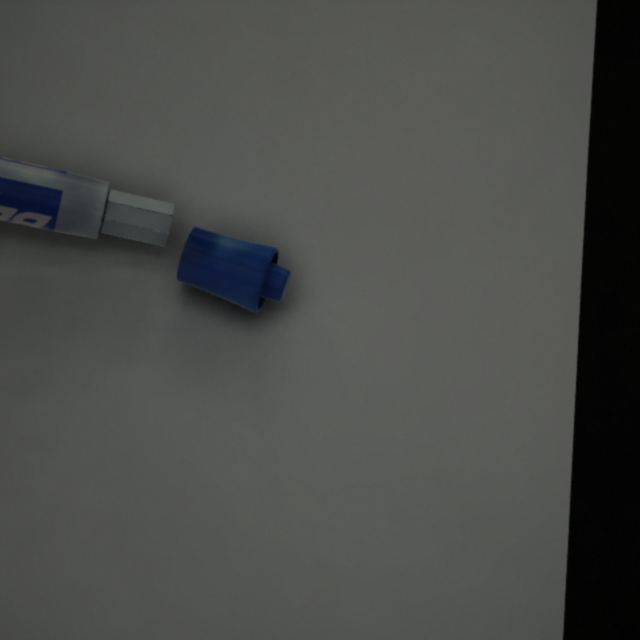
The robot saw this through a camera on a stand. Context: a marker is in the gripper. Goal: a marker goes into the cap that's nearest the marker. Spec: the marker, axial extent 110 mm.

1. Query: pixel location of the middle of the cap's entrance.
(186, 253)
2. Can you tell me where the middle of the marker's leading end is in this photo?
(169, 225)
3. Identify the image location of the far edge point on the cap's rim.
(191, 255)
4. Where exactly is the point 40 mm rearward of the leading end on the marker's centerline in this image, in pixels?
(26, 193)
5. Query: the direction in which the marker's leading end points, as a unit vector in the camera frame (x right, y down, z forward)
[0.97, 0.21, 0.14]
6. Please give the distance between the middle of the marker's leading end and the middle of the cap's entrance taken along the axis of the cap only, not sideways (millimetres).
7.6 mm
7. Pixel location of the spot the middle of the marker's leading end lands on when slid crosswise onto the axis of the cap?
(161, 245)
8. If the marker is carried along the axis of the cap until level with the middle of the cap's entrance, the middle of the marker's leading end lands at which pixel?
(194, 233)
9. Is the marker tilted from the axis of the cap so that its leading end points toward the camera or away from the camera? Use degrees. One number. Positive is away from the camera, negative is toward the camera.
+14
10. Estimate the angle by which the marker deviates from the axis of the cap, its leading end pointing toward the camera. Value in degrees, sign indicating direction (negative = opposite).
-14
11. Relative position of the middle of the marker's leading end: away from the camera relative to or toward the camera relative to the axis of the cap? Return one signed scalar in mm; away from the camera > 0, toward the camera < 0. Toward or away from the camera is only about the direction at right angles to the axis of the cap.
+1.9
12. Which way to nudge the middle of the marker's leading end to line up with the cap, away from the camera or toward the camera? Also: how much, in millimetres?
toward, 1.9 mm
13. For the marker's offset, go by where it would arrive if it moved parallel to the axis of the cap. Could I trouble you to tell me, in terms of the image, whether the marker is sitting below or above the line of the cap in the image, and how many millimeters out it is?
Above, 6.1 mm
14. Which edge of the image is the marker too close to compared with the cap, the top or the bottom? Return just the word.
top
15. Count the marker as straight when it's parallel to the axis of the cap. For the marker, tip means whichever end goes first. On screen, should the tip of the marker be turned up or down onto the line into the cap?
down
